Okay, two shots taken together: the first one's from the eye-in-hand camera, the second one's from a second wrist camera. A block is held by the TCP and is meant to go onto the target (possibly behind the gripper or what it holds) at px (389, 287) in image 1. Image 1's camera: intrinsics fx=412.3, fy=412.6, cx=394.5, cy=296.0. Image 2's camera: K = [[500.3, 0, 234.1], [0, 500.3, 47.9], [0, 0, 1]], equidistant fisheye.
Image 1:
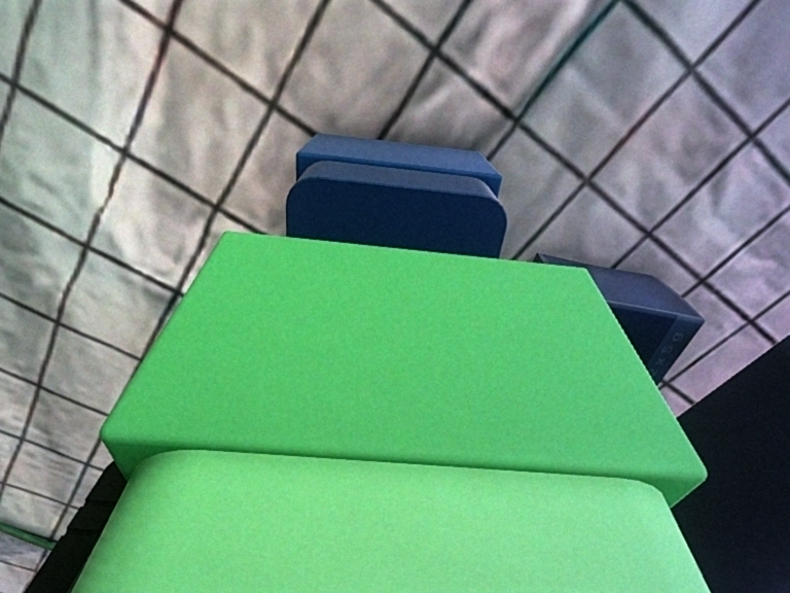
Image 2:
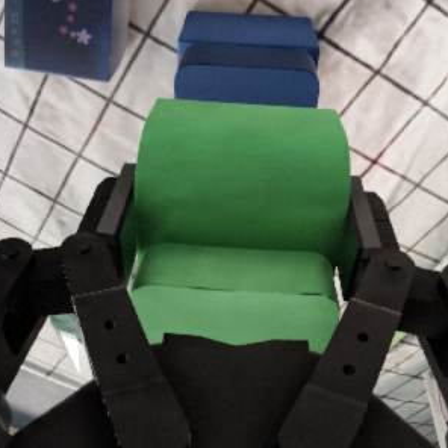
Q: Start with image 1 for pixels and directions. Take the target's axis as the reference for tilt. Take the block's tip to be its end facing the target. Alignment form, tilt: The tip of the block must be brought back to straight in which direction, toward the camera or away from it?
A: The tip must be brought back 10° away from the camera.
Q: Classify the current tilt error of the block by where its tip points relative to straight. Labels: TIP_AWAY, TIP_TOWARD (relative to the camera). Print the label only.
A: TIP_TOWARD
